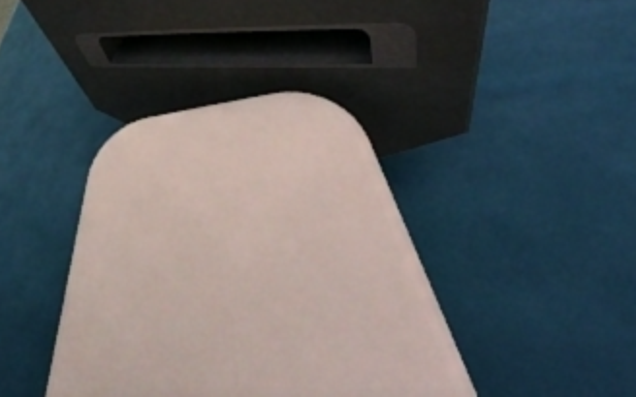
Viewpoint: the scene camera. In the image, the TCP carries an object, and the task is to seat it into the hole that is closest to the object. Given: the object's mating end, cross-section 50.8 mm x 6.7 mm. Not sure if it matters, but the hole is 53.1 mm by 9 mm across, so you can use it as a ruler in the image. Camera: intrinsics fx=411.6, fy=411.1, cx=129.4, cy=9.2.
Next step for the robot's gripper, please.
Swing the object's rear end 13 deg left and 8 deg away from the camera, pivoting on its leading end. Roll it 2 deg clockwise, as seen from its rear end. Move the object 2 mm left and 11 mm towards the camera. Then push it straight in.
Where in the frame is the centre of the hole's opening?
[215, 48]
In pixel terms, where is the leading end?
[211, 111]
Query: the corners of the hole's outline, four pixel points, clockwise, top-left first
[94, 36], [370, 26], [372, 64], [110, 63]
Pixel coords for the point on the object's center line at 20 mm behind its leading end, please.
[218, 208]
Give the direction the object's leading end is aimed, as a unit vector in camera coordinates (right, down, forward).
[0.10, -0.60, 0.79]
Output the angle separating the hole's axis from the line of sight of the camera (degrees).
49
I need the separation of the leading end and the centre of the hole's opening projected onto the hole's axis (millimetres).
7
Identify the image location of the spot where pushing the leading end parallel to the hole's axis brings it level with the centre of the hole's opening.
[217, 84]
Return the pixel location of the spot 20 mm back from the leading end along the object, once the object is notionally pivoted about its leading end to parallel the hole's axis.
[188, 209]
